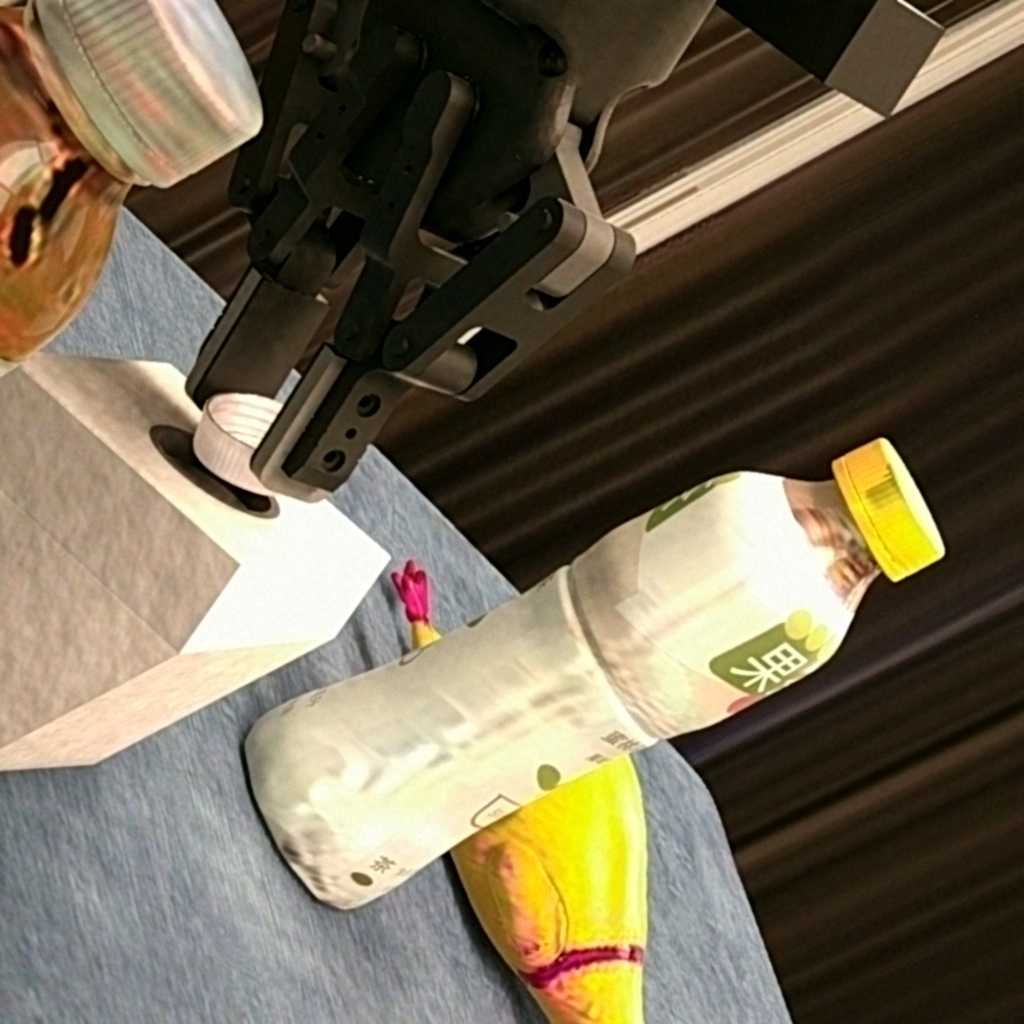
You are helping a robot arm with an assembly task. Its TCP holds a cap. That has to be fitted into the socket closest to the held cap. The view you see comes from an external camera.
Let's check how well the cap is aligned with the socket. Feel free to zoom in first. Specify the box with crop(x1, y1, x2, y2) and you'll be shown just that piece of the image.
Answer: crop(50, 400, 320, 670)
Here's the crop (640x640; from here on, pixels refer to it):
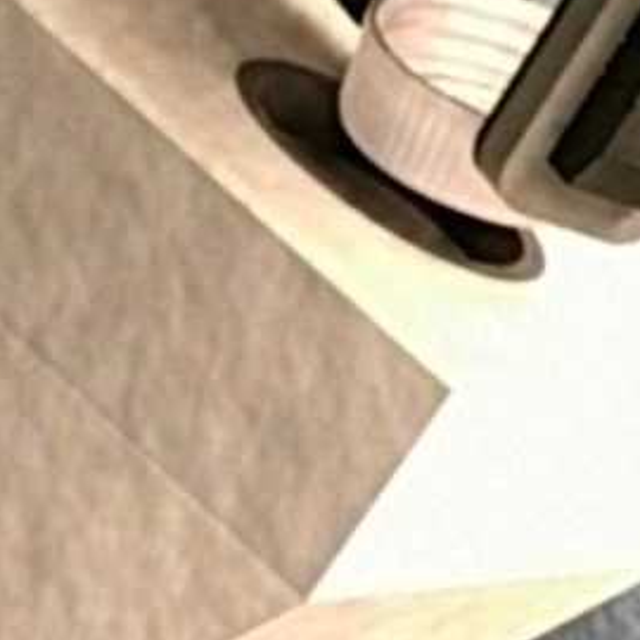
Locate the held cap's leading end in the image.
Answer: (482, 155)
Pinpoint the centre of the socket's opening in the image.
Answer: (391, 169)
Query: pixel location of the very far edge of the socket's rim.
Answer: (417, 132)
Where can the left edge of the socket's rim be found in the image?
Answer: (259, 79)
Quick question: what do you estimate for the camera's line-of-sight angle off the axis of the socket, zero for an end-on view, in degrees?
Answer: 73.1°
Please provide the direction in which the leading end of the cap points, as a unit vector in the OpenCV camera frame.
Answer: [-0.36, 0.85, 0.39]
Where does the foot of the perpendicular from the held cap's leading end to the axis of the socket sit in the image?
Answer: (426, 118)
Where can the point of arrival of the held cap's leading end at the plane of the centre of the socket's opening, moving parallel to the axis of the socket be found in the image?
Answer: (448, 205)
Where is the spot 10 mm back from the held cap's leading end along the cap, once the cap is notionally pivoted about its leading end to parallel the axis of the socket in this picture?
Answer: (535, 78)
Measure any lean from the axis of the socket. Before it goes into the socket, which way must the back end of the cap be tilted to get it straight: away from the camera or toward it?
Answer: The back end must be tilted 8.5° away from the camera.
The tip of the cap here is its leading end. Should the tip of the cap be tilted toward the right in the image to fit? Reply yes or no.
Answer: no
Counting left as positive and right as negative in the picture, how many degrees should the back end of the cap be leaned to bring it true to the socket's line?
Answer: -12.6°
